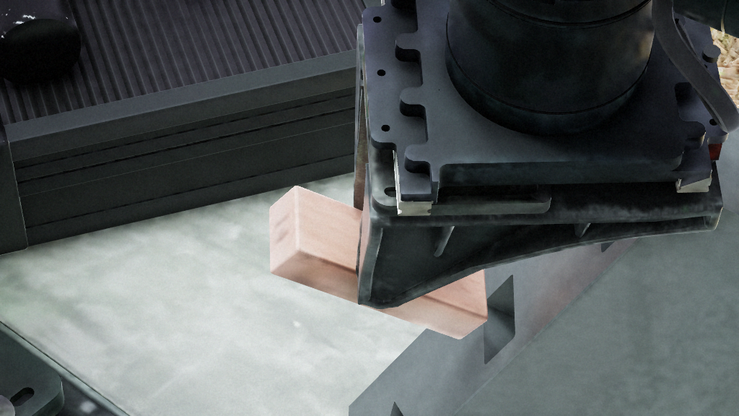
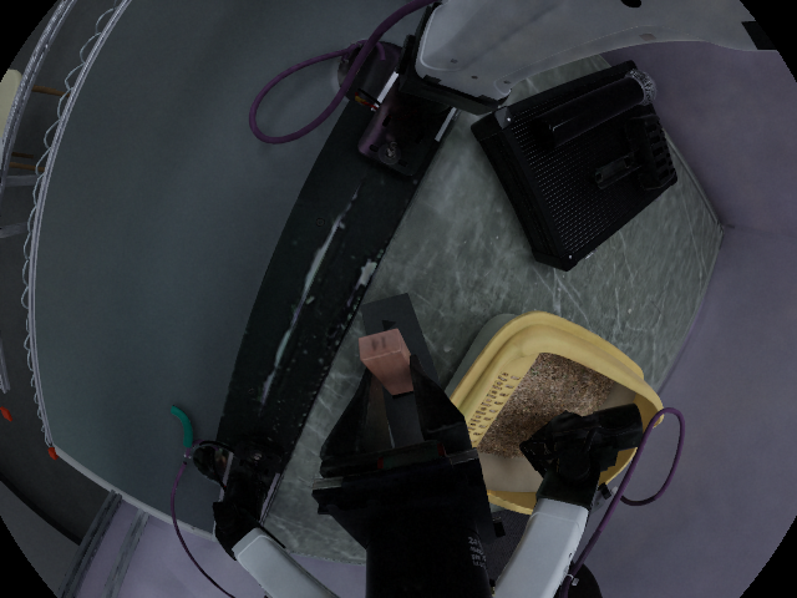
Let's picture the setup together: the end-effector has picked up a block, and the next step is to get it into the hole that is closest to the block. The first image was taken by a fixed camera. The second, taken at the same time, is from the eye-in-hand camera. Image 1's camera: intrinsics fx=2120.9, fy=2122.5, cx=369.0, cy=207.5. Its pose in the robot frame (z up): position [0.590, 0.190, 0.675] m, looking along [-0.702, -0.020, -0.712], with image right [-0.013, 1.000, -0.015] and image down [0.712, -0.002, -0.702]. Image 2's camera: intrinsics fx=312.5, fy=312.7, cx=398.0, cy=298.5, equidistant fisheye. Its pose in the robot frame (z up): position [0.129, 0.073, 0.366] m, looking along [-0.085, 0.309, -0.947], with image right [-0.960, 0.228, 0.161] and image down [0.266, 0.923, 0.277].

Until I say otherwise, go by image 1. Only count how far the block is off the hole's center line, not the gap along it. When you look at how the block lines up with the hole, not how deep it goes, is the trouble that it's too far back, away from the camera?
No
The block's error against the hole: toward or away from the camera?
Toward
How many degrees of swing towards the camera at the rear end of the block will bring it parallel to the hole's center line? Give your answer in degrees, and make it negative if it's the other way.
-8
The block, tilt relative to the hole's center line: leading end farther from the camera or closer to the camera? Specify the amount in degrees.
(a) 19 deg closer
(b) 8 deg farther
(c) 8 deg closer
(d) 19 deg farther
b
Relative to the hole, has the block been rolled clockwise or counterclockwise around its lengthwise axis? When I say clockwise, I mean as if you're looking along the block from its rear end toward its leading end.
clockwise
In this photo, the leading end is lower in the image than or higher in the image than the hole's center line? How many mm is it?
2.9 mm higher
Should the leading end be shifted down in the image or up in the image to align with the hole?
down
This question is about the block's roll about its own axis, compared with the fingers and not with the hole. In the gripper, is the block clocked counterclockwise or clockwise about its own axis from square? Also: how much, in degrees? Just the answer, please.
2 deg clockwise
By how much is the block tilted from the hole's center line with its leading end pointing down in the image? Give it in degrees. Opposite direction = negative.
-3
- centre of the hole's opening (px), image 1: [498, 319]
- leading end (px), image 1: [472, 298]
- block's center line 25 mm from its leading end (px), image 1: [411, 275]
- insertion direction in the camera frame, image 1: [0.85, 0.38, 0.37]
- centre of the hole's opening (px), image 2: [405, 385]
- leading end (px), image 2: [405, 383]
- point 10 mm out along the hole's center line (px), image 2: [404, 380]
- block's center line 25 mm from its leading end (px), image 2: [398, 372]
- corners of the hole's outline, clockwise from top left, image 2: [387, 380], [418, 372], [424, 390], [392, 399]
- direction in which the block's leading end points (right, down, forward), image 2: [0.22, 0.54, 0.81]
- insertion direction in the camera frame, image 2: [0.11, 0.63, 0.77]
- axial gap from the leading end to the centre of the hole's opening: 13.1 mm
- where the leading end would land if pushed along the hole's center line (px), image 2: [407, 389]
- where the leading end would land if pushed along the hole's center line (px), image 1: [505, 312]
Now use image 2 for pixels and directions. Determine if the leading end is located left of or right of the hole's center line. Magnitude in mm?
0.5 mm right
